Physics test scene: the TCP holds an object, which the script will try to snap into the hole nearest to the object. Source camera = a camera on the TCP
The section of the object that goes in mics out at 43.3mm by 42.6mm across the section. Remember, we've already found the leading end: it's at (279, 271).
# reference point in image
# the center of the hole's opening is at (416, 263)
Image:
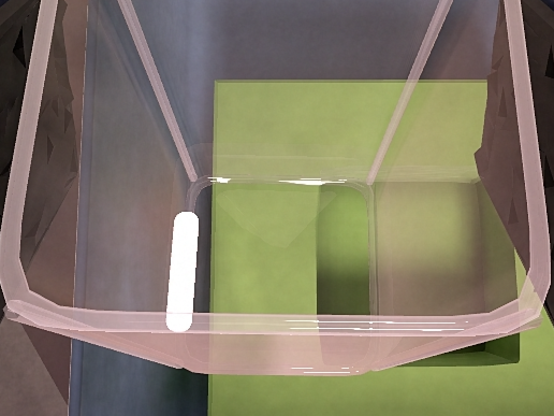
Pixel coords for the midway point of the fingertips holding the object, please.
(280, 80)
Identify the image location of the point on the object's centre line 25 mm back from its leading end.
(280, 241)
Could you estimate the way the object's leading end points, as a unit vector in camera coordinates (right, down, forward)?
[-0.03, 0.41, 0.91]
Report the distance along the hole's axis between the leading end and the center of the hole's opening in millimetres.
Unclear when looking along the axis: about 1 to 19 mm. A side view would help.
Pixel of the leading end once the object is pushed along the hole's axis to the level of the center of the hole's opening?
(279, 271)
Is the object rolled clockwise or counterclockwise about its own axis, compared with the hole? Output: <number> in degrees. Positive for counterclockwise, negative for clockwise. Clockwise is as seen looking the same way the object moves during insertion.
-1
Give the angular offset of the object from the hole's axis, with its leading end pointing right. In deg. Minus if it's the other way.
0
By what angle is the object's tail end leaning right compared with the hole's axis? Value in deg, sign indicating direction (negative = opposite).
0
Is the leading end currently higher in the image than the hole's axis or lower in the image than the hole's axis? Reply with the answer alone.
lower
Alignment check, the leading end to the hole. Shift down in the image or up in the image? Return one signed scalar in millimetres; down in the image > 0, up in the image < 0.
-1.9
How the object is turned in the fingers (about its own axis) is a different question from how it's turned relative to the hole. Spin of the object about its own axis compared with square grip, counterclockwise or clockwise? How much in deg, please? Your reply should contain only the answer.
1° clockwise
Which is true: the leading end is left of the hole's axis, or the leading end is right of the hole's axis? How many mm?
30.3 mm left
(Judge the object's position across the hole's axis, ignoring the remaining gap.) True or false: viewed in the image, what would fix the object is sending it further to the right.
True
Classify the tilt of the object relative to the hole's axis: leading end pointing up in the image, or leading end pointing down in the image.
down
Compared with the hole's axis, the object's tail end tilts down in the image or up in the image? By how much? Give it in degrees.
11° up
